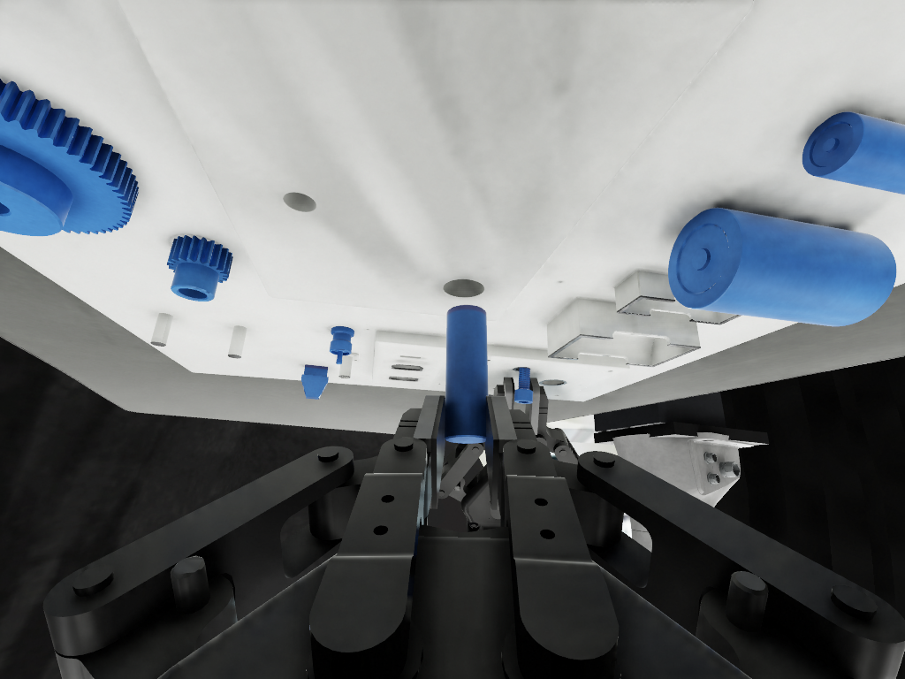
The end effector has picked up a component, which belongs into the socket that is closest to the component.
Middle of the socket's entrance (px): x=463, y=289
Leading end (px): x=466, y=312
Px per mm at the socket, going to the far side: 1.1
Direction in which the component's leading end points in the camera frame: [0.01, -0.93, 0.37]
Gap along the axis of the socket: 0.0107 m
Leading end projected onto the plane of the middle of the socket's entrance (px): x=467, y=288
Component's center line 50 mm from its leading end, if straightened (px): x=463, y=440

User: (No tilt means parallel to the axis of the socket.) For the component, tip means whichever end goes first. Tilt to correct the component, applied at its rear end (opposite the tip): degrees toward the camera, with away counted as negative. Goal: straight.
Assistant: -3°

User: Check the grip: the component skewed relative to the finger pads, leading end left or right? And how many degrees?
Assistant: 0 degrees

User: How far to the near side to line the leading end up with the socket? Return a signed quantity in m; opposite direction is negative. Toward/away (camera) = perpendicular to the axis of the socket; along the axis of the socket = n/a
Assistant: -0.0003

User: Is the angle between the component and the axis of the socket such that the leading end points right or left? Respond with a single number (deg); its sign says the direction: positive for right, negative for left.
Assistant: -1

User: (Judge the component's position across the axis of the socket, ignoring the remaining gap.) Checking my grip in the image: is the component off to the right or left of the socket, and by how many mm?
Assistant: Right, 1.4 mm

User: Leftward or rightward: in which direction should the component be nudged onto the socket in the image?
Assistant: Leftward
